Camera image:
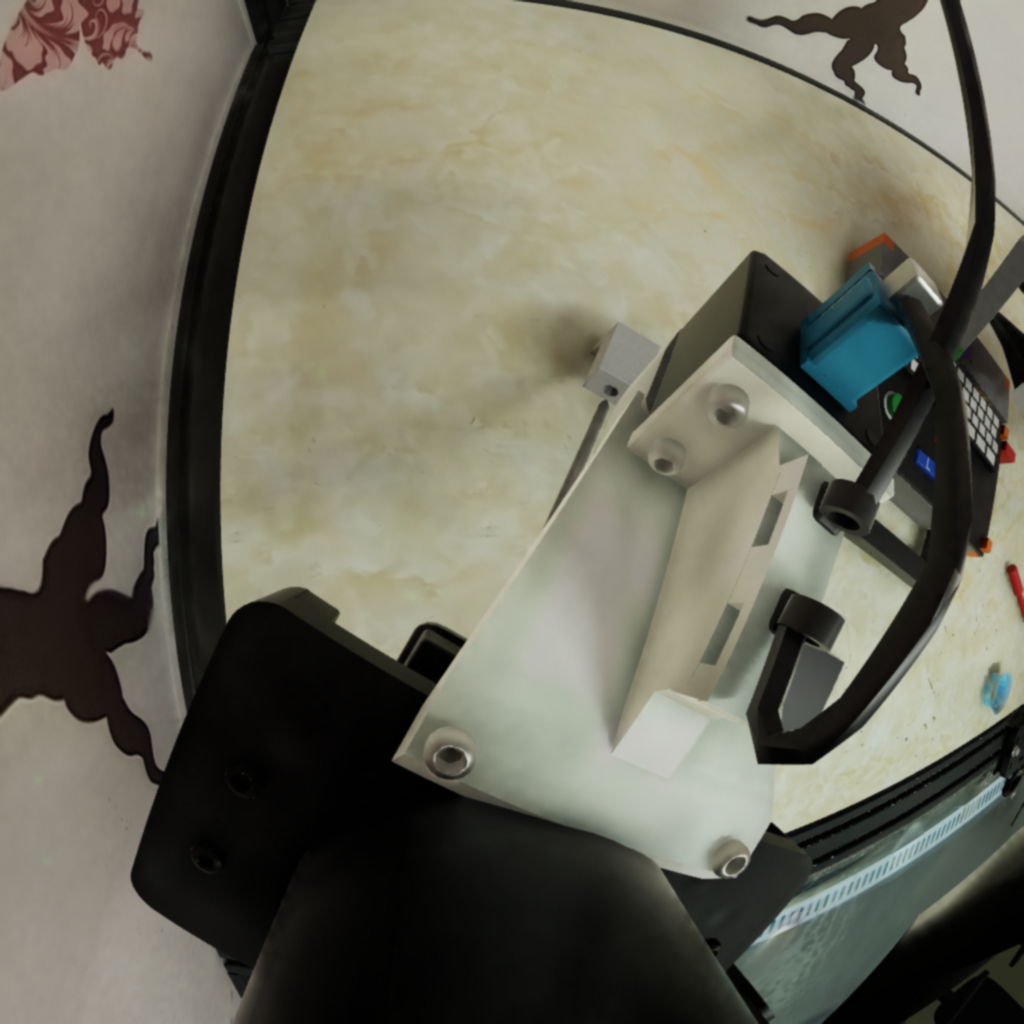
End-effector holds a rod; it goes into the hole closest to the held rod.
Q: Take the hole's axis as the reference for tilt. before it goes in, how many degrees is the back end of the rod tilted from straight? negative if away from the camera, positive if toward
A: +16°

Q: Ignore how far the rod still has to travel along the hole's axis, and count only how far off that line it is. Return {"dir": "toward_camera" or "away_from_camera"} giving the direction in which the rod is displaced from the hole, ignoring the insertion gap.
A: {"dir": "away_from_camera"}
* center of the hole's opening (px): [609, 390]
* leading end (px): [606, 401]
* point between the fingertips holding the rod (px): [464, 707]
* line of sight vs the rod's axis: 40 degrees
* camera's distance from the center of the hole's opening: 25.1 cm
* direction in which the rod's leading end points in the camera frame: [0.38, -0.73, 0.56]
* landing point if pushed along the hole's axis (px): [609, 393]
